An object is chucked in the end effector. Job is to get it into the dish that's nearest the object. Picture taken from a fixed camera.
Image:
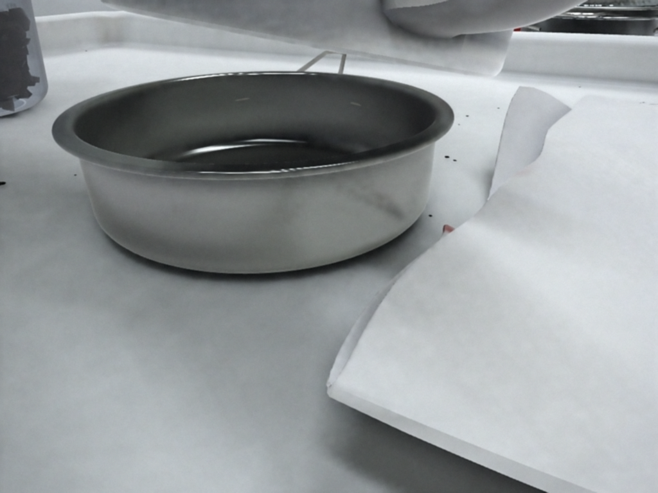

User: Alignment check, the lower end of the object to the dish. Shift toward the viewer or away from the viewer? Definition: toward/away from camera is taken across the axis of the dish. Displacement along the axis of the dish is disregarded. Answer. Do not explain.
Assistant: Away
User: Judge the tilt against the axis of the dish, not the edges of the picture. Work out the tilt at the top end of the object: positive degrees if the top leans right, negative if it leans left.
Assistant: +10°
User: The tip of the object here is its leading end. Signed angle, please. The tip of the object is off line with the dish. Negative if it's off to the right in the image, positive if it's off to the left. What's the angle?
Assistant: 10°
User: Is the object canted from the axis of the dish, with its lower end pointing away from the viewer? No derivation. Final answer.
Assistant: No
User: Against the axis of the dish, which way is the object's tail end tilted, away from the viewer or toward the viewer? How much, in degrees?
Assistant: Away, 6°
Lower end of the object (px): (306, 43)
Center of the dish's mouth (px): (261, 103)
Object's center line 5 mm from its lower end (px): (310, 18)
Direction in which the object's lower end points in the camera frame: [-0.17, 0.90, 0.39]
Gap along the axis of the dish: 16.2 mm
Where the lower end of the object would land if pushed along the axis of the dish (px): (308, 118)
